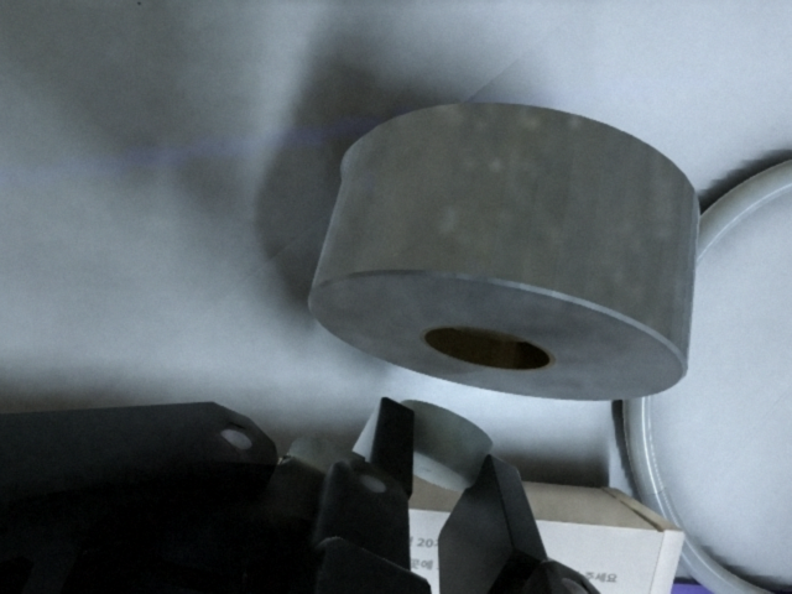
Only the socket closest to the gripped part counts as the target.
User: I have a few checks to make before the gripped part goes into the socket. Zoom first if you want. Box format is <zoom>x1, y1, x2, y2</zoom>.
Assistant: <zoom>360, 220, 680, 540</zoom>
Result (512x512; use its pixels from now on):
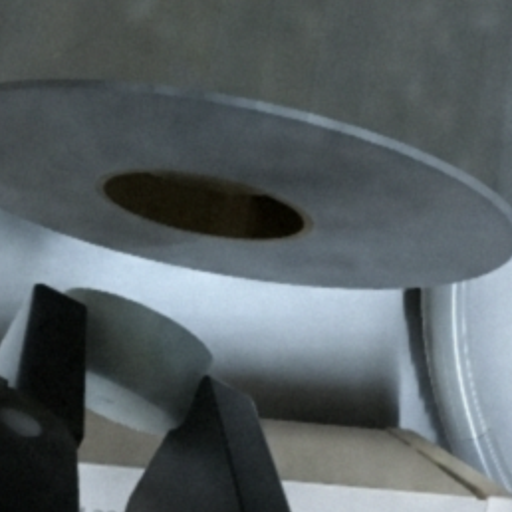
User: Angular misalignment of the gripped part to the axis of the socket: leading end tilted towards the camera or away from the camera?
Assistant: away
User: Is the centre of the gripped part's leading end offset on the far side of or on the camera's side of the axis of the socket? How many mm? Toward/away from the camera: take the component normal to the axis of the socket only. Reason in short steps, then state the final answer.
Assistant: Leading end at [136, 329], socket at [201, 208]
Gap along the axis ≈ 13.8 mm
Pushed straight in, it lands at [156, 230]
Its miss has a component of 30.9 px away from the camera
Scale that way ≈ 1.98 px/mm
Offset = 30.9 / 1.98 = 15.6 mm
Answer: far side, 15.6 mm
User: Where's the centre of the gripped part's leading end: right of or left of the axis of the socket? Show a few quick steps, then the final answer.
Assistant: Leading end at [136, 329], socket at [201, 208]
Gap along the axis ≈ 13.8 mm
Pushed straight in, it lands at [156, 230]
Its miss has a component of 40.5 px left
Scale that way ≈ 7.79 px/mm
Offset = 40.5 / 7.79 = 5.2 mm
Answer: left
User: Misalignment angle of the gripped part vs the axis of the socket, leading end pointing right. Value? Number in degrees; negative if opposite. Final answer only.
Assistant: 11
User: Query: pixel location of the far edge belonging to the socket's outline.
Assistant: [195, 232]
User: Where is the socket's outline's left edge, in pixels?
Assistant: [103, 188]
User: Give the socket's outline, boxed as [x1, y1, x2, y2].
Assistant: [103, 172, 304, 239]
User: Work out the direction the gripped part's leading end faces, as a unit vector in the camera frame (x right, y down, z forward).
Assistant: [0.42, -0.80, 0.43]
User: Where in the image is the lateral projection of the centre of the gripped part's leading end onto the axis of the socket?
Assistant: [181, 319]
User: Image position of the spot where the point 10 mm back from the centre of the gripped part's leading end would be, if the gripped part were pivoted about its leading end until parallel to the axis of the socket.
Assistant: [120, 405]
